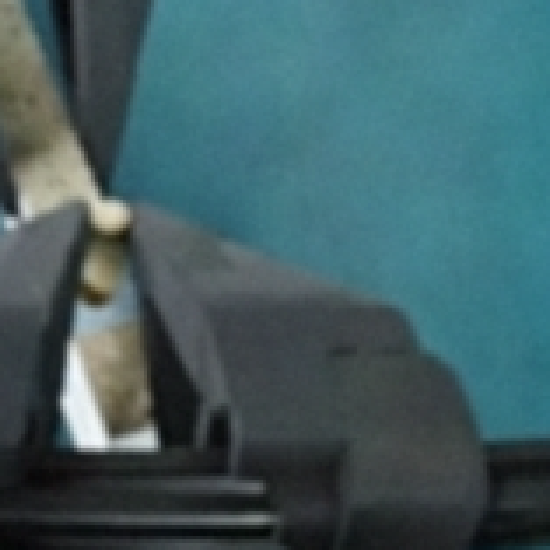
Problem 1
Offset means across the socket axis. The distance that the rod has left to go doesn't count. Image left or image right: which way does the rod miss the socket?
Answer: Image right
